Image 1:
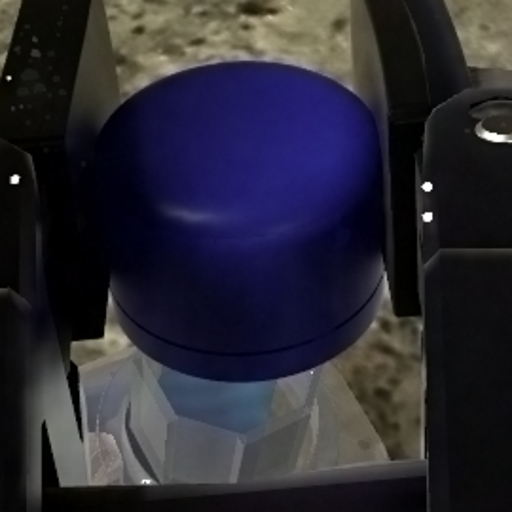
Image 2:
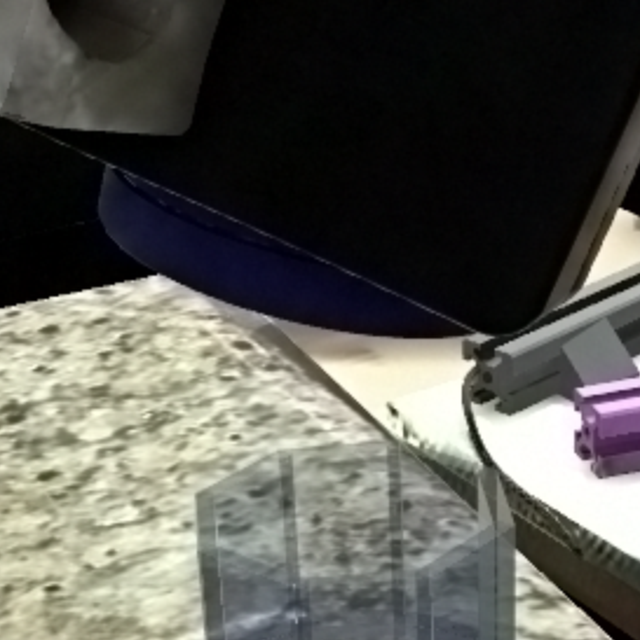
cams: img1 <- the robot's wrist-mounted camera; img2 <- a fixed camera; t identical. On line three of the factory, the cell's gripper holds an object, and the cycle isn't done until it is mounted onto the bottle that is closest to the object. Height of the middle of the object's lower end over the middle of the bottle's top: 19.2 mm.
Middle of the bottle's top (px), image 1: (231, 354)
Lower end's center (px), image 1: (248, 282)
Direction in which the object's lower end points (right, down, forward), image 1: [0.06, 0.79, 0.61]
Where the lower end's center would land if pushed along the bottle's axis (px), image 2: (322, 505)

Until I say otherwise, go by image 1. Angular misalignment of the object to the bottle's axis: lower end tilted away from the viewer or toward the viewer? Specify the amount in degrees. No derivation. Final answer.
13 degrees toward

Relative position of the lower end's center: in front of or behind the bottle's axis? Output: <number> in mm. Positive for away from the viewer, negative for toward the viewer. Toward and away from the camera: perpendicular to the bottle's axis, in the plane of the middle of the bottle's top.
-2
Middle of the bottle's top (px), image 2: (349, 509)
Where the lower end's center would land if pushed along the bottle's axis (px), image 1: (232, 370)
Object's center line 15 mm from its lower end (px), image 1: (239, 171)

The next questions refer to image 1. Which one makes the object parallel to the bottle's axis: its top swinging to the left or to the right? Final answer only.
Right

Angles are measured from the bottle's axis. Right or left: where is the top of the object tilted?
left
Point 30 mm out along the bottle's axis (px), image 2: (330, 95)
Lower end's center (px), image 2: (308, 253)
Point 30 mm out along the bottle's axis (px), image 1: (257, 206)
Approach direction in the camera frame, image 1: [-0.10, 0.61, 0.78]
